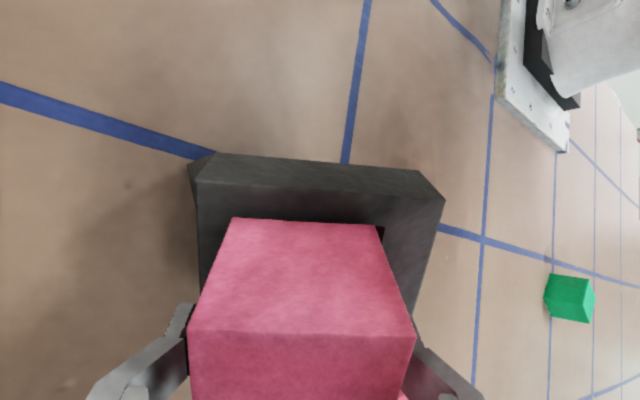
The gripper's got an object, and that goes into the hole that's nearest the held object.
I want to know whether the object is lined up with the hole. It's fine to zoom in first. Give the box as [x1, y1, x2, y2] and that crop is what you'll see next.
[150, 30, 520, 400]
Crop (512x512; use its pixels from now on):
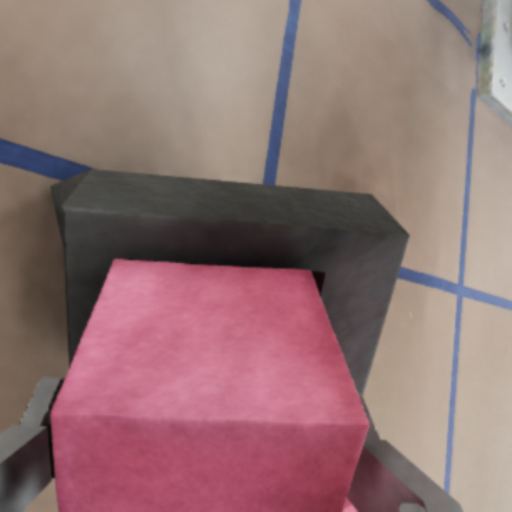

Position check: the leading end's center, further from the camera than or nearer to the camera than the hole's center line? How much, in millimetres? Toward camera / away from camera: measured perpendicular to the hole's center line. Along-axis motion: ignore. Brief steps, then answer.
Leading end at [204, 343], hole at [213, 349]
Gap along the axis ≈ 1.7 mm
Pushed straight in, it lands at [204, 339]
Its miss has a component of 9.6 px nearer to the camera
Scale that way ≈ 2.5 px/mm
Offset = 9.6 / 2.5 = 3.8 mm
Answer: nearer, 3.8 mm

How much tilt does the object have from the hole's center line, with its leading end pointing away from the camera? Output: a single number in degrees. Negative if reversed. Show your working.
If it were straight, the object would be seen about 38° from end-on
It's seen about 39° from end-on
Its rear end leans 39 - 38 = 1° further from the camera, so its leading end points nearer to the camera
Answer: -1

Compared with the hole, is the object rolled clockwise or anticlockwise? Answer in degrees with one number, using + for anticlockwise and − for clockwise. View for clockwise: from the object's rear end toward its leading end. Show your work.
Across its leading end, its midline runs from [111, 338] to [295, 347]
Matched to the hole, that would run from [111, 338] to [295, 347]
So it's rolled about 0°
Answer: 0

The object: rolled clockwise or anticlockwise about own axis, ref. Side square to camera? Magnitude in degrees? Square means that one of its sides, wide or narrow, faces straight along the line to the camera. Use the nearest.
clockwise, 4 deg
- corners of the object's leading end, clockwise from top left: [110, 256], [310, 268], [281, 414], [112, 408]
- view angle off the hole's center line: 39 deg
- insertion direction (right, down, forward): [-0.05, -0.42, 0.91]
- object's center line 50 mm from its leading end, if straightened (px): [202, 485]
